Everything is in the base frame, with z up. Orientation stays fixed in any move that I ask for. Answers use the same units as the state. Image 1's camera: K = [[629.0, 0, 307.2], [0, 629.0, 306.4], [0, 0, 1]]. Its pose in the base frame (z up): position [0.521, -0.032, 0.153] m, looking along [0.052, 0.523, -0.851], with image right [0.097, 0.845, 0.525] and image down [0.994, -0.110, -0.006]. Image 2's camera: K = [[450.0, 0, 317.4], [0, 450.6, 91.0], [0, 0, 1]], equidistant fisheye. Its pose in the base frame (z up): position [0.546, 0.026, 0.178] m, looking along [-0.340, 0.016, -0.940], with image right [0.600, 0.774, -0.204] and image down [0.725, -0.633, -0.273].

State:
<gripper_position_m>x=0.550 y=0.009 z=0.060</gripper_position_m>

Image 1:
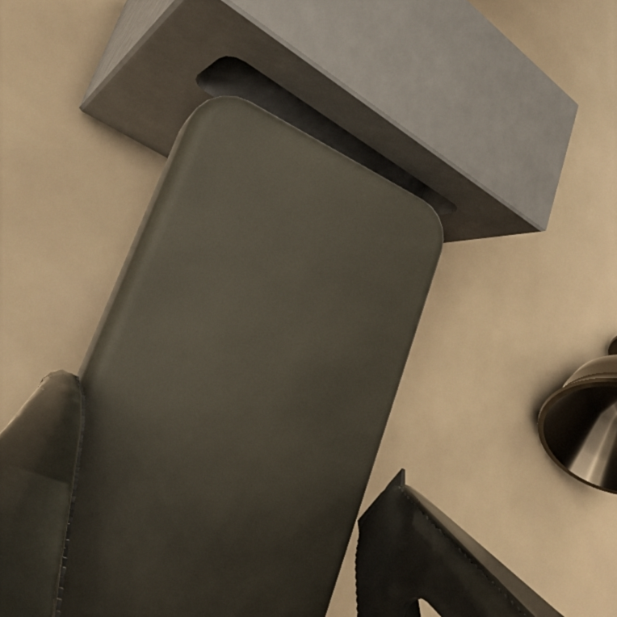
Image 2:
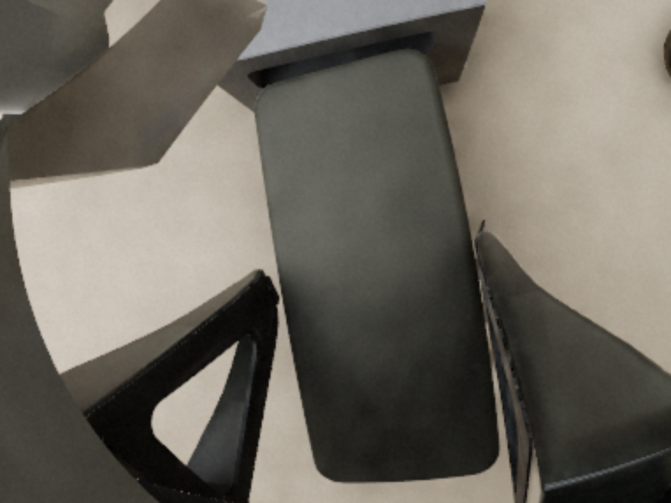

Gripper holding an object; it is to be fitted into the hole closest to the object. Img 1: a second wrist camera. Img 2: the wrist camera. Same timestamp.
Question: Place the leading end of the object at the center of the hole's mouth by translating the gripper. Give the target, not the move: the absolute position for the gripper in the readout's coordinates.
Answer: x=0.548 y=0.012 z=0.058
